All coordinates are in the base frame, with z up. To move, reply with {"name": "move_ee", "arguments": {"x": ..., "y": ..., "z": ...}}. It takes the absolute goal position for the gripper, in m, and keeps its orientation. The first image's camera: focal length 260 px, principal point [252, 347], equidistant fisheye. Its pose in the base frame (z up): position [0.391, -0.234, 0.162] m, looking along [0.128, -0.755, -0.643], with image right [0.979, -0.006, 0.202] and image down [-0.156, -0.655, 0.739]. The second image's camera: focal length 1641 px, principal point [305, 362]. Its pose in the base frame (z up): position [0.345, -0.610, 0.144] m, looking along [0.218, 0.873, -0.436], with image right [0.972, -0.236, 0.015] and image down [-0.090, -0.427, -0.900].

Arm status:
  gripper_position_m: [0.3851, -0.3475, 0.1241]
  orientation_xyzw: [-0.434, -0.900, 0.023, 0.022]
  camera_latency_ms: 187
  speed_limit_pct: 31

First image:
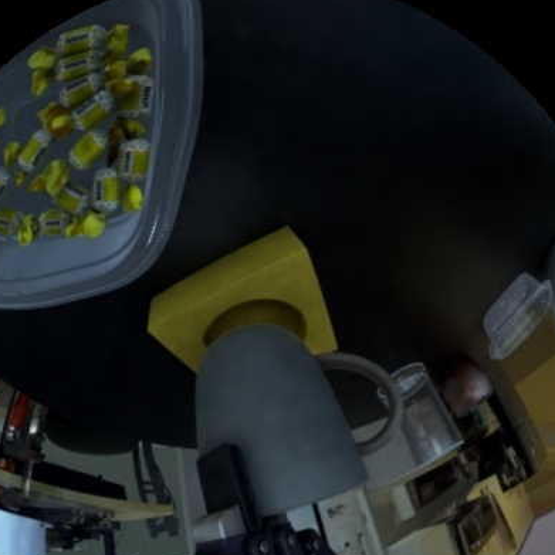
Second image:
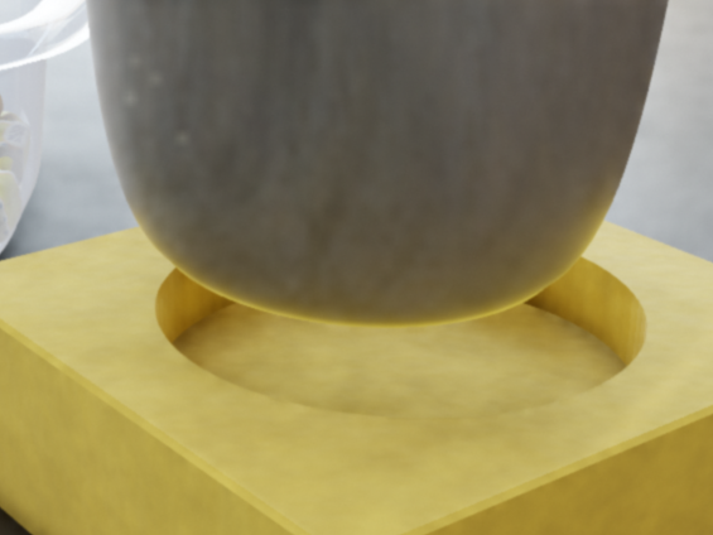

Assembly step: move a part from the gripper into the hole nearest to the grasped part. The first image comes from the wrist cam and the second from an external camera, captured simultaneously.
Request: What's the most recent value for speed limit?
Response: 31%
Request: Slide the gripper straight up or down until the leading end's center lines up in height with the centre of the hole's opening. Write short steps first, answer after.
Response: Now at [0.3851, -0.3475, 0.1241]
Move by [0.0000, 0.0000, -0.0117]
x: 0.3851 + 0.0000 = 0.3851
y: -0.3475 + 0.0000 = -0.3475
z: 0.1241 - 0.0117 = 0.1124
=> {"name": "move_ee", "arguments": {"x": 0.3851, "y": -0.3475, "z": 0.1124}}
